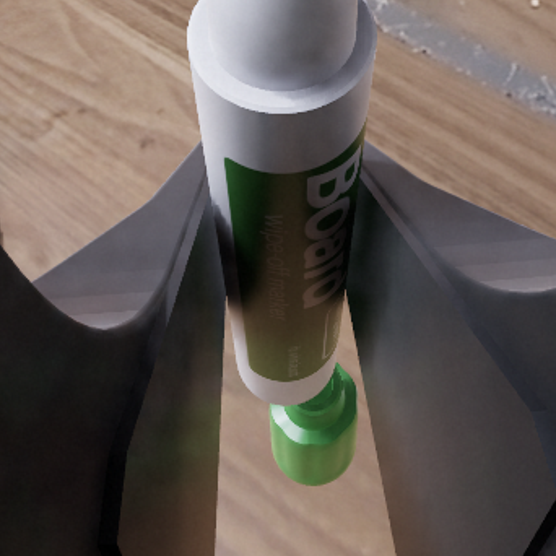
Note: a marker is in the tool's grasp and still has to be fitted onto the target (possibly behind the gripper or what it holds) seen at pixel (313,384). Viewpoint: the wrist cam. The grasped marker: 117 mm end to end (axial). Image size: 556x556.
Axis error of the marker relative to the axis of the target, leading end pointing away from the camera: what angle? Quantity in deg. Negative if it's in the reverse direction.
6
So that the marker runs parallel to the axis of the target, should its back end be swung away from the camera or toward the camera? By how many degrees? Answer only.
6° away
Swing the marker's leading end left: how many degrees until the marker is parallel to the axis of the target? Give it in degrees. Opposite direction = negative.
-1
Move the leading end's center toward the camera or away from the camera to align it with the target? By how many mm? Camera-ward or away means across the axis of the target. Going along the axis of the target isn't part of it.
0.1 mm away
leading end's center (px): (286, 353)
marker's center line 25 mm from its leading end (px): (285, 299)
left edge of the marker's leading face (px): (236, 355)
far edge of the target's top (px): (312, 355)
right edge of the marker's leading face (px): (336, 351)
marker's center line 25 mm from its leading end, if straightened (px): (283, 282)
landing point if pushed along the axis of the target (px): (288, 385)
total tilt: 6°
